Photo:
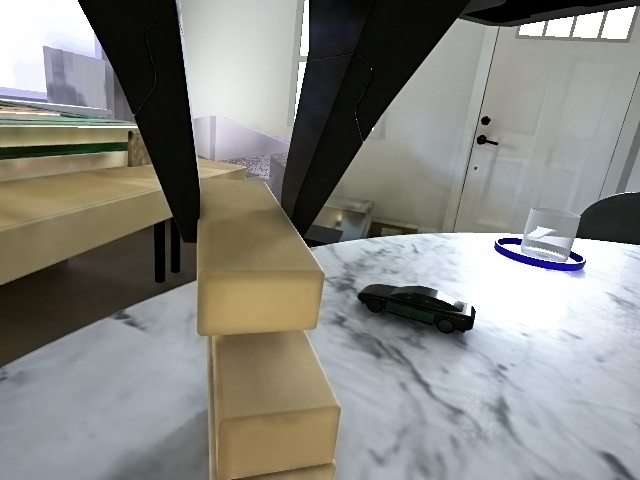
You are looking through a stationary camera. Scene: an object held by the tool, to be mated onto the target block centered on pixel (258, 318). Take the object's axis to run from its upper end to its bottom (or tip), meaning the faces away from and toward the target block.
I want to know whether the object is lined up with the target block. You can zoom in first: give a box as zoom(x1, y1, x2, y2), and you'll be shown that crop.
zoom(130, 140, 470, 480)
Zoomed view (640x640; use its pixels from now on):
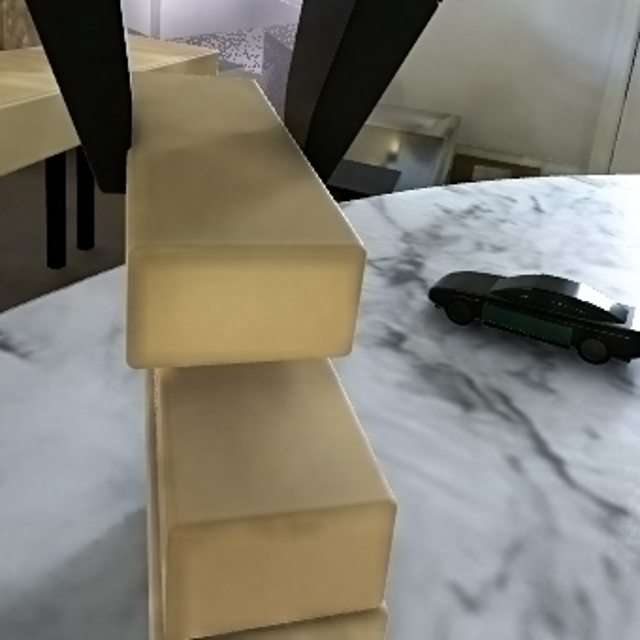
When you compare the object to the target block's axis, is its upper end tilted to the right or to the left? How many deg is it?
1° right
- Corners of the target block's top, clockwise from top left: (150, 241), (278, 240), (404, 503), (164, 534)
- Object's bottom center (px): (209, 221)
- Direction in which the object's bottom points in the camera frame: [-0.13, 0.93, 0.35]
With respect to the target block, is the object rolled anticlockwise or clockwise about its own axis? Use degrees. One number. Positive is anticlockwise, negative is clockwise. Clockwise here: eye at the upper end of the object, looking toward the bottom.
1
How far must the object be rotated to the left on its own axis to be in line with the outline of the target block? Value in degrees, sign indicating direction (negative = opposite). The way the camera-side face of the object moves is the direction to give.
1
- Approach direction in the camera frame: [-0.10, 0.95, 0.29]
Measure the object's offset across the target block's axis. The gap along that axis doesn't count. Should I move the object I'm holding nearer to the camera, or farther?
I should move it nearer.
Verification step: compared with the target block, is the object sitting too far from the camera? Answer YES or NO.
YES
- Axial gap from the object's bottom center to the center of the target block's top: 13 mm
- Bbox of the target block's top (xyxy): [150, 240, 404, 534]
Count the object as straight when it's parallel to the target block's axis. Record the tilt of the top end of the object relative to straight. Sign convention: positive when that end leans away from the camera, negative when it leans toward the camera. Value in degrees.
-4°
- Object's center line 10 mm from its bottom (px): (212, 159)
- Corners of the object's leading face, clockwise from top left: (125, 140), (250, 145), (354, 360), (125, 374)
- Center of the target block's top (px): (241, 335)
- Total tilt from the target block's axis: 4°
